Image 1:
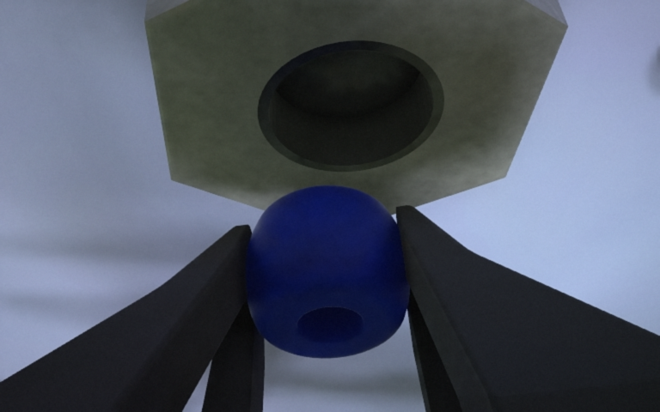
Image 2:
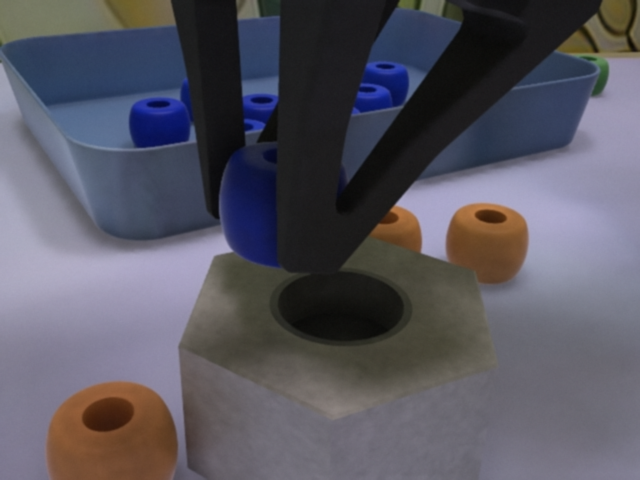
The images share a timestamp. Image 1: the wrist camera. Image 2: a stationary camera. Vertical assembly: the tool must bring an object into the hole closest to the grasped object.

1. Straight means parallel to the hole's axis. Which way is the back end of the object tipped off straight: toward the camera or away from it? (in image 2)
The back end is tipped away from the camera.
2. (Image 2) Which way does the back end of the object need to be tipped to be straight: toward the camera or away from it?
The back end needs to be tipped toward the camera.
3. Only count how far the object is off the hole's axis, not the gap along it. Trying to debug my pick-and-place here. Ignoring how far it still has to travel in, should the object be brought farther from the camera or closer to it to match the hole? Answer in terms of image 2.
Farther
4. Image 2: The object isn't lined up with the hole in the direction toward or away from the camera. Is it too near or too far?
Too near
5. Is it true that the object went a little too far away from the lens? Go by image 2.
No
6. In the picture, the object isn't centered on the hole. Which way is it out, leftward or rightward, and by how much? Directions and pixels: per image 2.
Leftward, 14.1 mm
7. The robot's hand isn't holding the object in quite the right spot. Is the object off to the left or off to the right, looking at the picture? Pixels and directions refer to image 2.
It's off to the left.
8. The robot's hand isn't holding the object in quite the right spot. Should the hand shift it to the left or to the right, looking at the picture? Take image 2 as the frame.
It should shift it to the right.
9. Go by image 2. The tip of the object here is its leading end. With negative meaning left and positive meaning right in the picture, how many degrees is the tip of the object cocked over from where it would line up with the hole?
-3°
